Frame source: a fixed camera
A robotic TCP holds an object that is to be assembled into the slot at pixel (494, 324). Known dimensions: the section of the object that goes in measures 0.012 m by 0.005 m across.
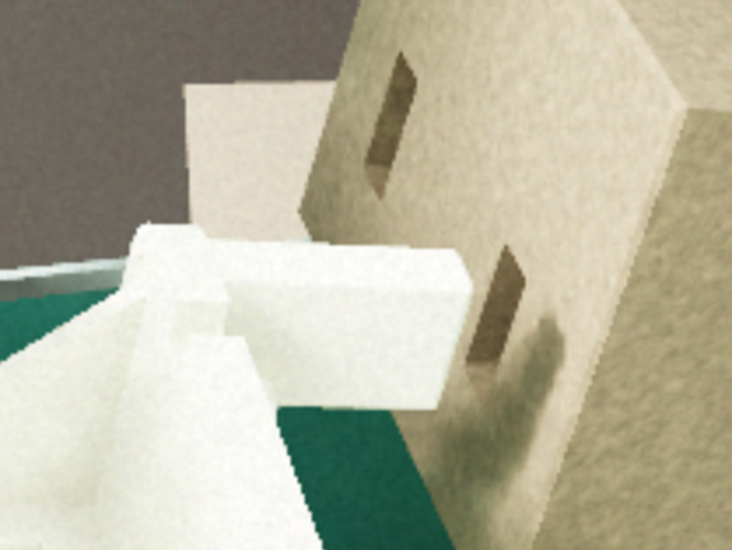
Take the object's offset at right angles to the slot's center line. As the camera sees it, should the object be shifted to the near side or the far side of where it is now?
the far side
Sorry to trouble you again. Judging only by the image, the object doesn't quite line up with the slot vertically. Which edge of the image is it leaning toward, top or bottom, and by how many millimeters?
Bottom, 1 mm
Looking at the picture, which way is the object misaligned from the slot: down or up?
Down
